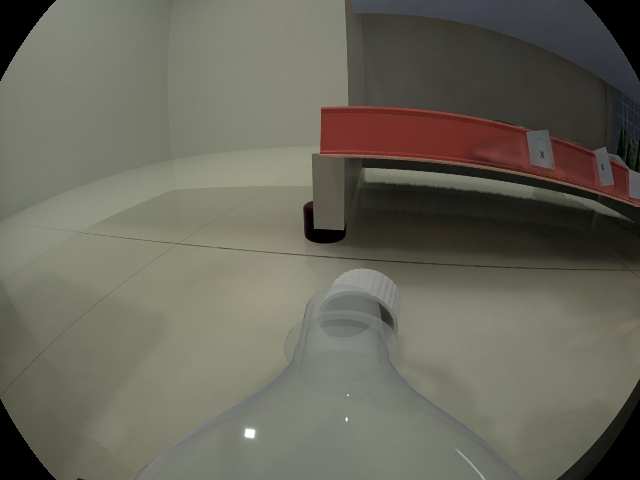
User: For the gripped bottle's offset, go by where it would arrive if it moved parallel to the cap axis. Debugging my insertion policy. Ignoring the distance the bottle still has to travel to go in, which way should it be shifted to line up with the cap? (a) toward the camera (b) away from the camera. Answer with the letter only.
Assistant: b
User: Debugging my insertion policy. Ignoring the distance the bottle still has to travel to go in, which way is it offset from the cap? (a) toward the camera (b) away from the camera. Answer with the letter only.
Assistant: a
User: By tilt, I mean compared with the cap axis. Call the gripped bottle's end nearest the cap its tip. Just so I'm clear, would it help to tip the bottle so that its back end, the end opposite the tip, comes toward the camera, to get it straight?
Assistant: No
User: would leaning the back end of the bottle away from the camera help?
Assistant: yes
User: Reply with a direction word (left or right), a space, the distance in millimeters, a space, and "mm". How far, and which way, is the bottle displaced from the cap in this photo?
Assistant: left 5.9 mm
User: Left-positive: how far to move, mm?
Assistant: -5.9 mm
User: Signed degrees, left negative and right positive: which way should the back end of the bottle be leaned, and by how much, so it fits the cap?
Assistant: -15°
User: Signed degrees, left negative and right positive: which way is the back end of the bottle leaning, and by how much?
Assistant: +15°
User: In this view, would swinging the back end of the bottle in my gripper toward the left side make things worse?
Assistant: No
